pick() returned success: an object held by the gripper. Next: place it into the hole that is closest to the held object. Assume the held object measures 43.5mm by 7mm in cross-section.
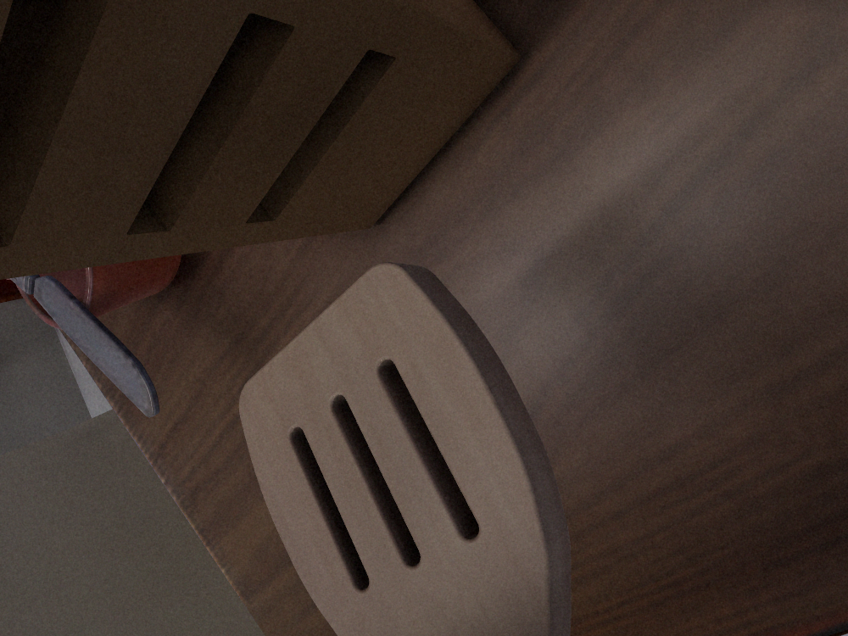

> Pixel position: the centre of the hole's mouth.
(203, 139)
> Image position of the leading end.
(317, 329)
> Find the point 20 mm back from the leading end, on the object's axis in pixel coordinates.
(375, 449)
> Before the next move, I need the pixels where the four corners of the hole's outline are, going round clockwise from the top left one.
(249, 12), (295, 26), (170, 230), (125, 235)
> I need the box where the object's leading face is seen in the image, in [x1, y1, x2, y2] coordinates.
[234, 252, 411, 391]
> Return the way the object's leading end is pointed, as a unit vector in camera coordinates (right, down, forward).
[-0.46, -0.83, 0.31]
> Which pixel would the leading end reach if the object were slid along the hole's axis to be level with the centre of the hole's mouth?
(186, 146)
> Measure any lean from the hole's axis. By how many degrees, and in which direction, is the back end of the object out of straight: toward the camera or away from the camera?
9°, toward the camera
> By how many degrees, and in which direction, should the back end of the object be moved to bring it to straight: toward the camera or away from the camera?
9°, away from the camera
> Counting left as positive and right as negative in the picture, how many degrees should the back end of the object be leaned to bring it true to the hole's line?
-9°
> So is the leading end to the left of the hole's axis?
Yes
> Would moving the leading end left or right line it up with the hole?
Right
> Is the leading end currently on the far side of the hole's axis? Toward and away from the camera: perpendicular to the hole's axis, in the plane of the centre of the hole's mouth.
No
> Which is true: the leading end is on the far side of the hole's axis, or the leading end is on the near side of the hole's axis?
Near side
